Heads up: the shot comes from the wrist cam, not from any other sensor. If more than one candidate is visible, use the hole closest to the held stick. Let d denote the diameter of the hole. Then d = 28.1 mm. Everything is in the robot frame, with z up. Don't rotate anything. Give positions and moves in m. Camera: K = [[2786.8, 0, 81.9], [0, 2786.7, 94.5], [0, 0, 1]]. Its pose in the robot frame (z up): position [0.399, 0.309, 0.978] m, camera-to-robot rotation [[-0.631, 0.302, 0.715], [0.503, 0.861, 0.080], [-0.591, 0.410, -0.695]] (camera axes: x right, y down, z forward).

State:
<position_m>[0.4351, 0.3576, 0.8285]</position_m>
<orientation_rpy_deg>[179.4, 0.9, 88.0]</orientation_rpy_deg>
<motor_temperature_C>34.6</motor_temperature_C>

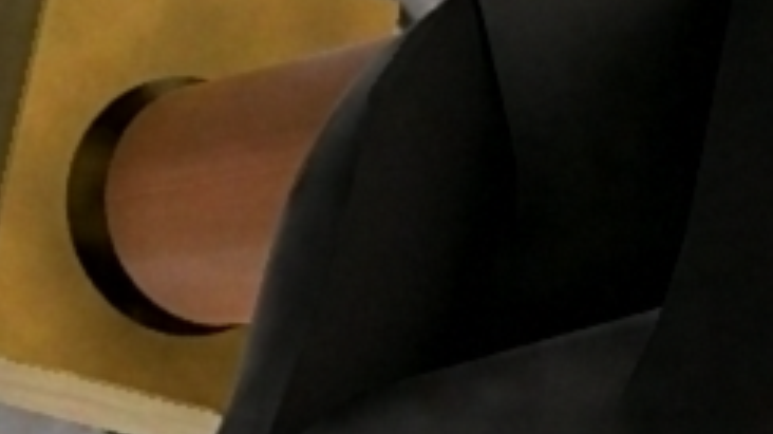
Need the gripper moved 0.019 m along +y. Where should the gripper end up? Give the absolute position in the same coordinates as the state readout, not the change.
[0.4351, 0.3766, 0.8285]
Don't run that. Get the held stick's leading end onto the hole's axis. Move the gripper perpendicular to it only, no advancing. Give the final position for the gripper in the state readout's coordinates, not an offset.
[0.4356, 0.3567, 0.8297]
